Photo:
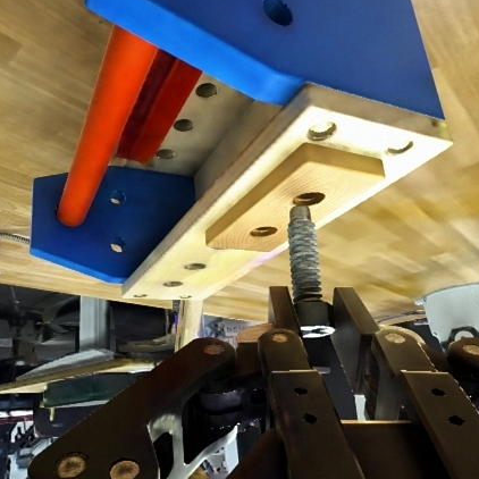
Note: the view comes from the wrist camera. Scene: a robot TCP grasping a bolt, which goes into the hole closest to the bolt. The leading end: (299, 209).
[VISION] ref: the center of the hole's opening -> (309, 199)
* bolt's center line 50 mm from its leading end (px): (310, 329)
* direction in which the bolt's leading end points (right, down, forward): [-0.02, -0.93, 0.36]
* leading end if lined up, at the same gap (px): (311, 212)
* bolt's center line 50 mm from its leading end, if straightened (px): (318, 330)
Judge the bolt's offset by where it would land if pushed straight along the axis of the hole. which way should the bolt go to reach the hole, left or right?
right
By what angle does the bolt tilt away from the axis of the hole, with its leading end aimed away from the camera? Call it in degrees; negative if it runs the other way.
3.3
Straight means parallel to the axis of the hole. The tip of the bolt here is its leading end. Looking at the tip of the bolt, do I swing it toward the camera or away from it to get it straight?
Toward
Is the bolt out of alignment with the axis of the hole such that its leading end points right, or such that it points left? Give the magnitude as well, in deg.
right, 3.3 deg
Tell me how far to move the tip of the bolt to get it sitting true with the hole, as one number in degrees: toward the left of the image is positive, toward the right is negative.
3.3°
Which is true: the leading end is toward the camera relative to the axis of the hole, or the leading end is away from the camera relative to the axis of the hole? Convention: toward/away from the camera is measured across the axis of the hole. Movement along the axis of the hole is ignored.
toward
